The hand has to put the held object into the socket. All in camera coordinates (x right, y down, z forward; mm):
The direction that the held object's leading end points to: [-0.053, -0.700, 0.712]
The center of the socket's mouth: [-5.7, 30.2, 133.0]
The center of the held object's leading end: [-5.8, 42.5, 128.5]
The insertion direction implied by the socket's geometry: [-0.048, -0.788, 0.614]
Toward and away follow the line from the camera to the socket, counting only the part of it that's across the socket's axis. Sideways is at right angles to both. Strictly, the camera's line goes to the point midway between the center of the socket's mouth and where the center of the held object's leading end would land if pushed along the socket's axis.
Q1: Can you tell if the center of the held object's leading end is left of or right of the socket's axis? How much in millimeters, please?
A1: Left, 0.6 mm
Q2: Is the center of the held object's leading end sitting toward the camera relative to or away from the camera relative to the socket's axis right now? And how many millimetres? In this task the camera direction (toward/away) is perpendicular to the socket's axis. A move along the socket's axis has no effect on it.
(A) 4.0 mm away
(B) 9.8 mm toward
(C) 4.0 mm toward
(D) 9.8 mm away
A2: A
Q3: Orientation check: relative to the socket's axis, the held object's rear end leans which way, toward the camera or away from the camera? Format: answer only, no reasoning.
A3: Toward
